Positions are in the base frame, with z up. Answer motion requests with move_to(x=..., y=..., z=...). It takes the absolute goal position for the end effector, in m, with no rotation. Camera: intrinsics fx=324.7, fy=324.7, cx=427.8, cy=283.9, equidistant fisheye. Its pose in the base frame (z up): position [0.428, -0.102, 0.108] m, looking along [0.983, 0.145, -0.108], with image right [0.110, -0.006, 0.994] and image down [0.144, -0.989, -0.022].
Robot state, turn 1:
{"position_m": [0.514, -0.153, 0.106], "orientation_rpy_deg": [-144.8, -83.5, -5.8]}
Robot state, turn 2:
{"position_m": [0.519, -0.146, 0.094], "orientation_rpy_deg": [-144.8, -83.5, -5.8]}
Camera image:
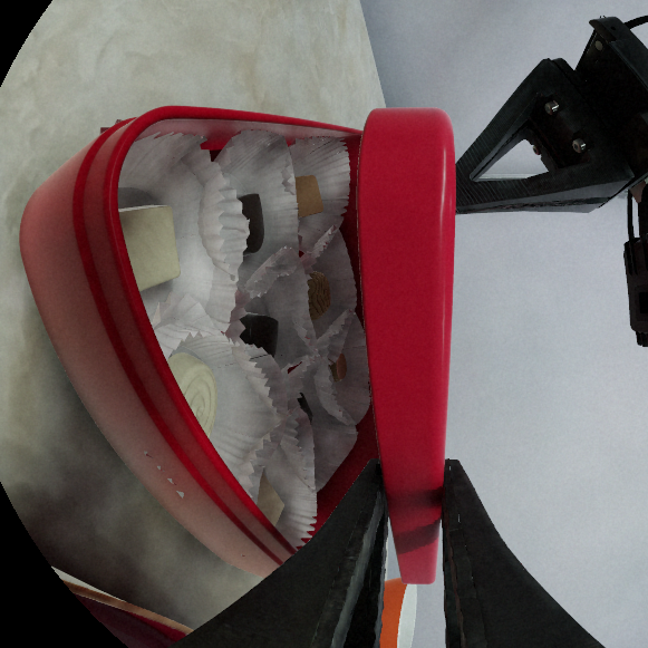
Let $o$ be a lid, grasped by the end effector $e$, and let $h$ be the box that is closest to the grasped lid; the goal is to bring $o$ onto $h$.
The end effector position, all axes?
[0.519, -0.146, 0.094]
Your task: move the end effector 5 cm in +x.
move_to(x=0.569, y=-0.146, z=0.094)
